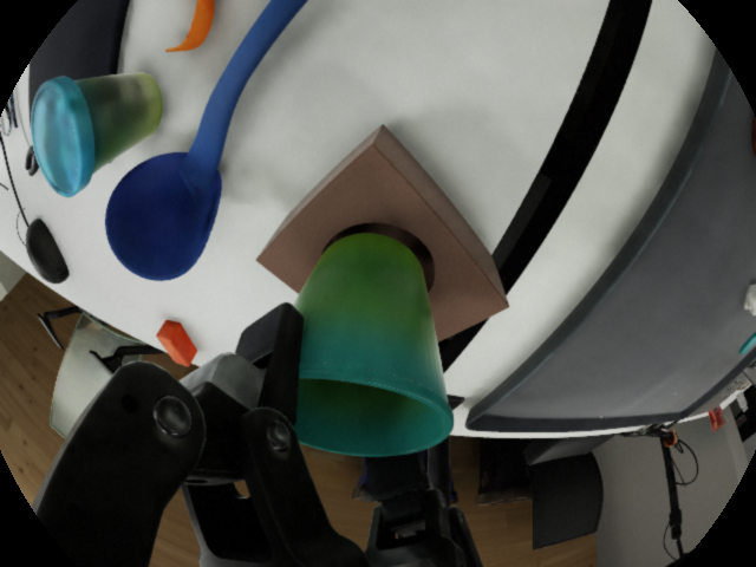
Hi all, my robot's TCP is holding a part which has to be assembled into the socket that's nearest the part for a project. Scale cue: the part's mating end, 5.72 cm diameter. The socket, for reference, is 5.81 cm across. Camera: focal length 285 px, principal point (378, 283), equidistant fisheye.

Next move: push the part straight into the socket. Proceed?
Not yet. Shift the part 3 mm to the right. Then push it straight in.
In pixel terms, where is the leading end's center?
(370, 277)
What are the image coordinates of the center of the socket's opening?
(376, 274)
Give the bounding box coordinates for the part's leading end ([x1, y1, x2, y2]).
[319, 231, 422, 313]
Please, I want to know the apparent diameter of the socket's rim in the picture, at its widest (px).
116 px
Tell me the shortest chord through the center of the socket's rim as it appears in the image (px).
90 px
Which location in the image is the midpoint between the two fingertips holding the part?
(338, 367)
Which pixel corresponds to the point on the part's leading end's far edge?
(364, 313)
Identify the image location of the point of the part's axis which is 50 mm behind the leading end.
(356, 362)
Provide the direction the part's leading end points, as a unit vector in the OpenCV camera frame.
[0.08, -0.64, 0.77]
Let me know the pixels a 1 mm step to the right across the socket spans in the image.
2.0
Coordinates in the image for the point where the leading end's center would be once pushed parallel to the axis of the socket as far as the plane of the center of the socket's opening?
(371, 273)
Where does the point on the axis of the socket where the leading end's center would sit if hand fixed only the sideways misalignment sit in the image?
(376, 278)
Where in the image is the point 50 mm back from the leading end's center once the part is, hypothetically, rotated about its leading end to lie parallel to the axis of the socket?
(355, 363)
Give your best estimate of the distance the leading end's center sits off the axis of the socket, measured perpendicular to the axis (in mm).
3 mm
